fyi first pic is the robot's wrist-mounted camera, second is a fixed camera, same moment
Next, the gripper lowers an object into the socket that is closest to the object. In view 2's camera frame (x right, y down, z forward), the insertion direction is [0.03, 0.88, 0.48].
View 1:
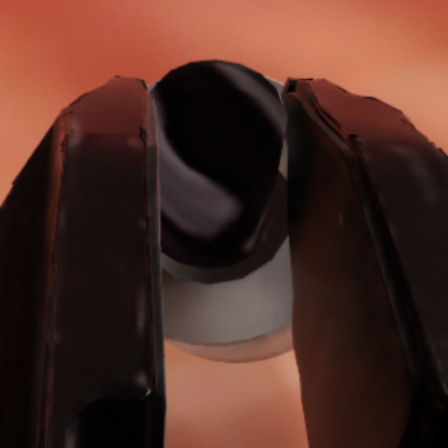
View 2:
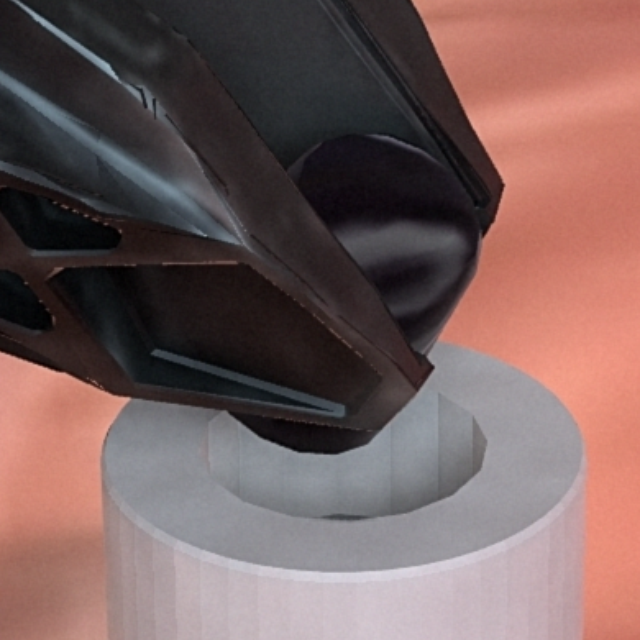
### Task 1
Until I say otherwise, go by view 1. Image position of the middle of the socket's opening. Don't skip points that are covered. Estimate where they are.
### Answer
(209, 199)
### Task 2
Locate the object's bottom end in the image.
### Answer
(204, 216)
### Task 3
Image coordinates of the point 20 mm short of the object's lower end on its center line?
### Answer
(217, 92)
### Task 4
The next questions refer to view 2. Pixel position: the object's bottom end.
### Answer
(297, 373)
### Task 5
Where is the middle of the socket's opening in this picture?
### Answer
(343, 445)
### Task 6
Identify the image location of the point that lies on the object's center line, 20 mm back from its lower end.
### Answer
(397, 192)
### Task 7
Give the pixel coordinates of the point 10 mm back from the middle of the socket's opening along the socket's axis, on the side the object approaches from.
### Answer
(341, 323)
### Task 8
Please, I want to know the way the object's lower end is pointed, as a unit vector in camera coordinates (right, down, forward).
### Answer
[-0.32, 0.62, 0.71]
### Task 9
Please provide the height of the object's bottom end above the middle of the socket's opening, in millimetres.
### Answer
6 mm
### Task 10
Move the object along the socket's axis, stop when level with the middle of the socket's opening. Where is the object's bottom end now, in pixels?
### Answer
(298, 439)
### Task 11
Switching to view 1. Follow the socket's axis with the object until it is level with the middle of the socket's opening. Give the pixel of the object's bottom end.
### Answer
(210, 226)
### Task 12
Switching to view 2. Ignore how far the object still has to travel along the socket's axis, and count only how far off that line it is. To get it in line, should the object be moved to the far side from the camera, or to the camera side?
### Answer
To the camera side, 1 mm.
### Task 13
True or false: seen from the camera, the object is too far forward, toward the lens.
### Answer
False
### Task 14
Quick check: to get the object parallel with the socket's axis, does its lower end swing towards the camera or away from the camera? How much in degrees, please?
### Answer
Towards, 20°
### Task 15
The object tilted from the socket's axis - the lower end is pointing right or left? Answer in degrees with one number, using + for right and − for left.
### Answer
-21
